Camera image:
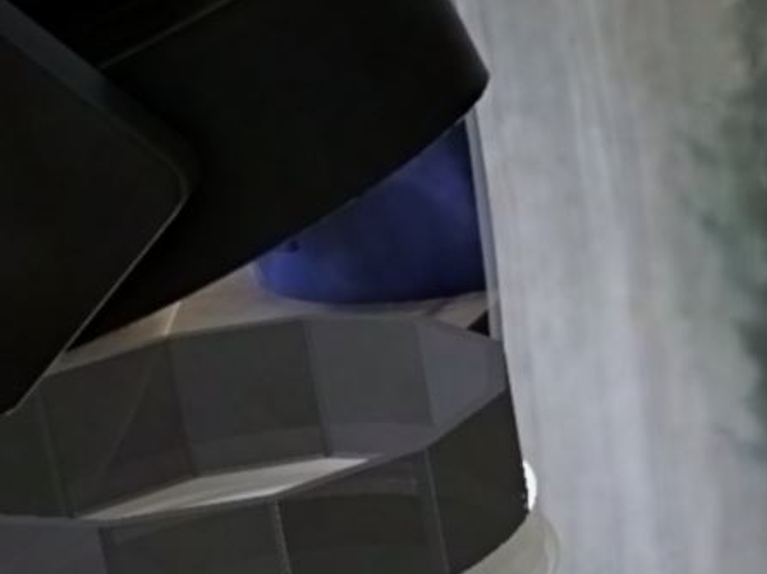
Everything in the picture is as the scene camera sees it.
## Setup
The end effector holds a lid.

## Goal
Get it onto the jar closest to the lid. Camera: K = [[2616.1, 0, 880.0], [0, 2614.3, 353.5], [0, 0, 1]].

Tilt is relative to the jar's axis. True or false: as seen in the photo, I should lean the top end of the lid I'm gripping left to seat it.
False

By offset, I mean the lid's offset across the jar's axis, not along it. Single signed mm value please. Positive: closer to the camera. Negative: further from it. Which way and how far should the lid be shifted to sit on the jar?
2.4

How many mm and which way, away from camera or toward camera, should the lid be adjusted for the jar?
2.4 mm toward the camera.
